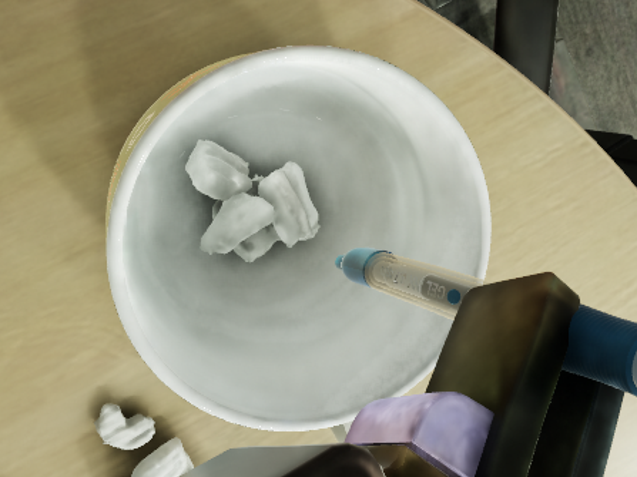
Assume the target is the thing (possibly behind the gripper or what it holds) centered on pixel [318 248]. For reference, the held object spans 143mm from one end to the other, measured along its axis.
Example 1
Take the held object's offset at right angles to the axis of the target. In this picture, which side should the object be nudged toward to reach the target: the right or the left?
It should be nudged toward the left.
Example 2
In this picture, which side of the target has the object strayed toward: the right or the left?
It has strayed toward the right.
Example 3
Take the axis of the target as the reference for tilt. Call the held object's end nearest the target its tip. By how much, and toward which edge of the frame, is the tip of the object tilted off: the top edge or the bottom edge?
5.7° toward the bottom edge
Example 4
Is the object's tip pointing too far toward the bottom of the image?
Yes
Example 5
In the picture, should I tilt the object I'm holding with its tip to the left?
No
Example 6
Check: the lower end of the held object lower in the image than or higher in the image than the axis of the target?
lower
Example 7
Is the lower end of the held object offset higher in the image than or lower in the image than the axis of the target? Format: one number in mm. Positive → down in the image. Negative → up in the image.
1.3
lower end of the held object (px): [341, 261]
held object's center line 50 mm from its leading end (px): [418, 287]
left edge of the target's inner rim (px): [120, 265]
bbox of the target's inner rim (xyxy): [120, 58, 483, 422]
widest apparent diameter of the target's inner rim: 374 px
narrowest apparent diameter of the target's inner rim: 351 px
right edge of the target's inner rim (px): [483, 233]
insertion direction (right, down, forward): [-0.38, -0.19, 0.91]
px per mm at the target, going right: 3.2
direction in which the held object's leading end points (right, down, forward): [-0.43, -0.09, 0.90]
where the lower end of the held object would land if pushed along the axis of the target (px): [327, 251]
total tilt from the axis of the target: 6.7 degrees
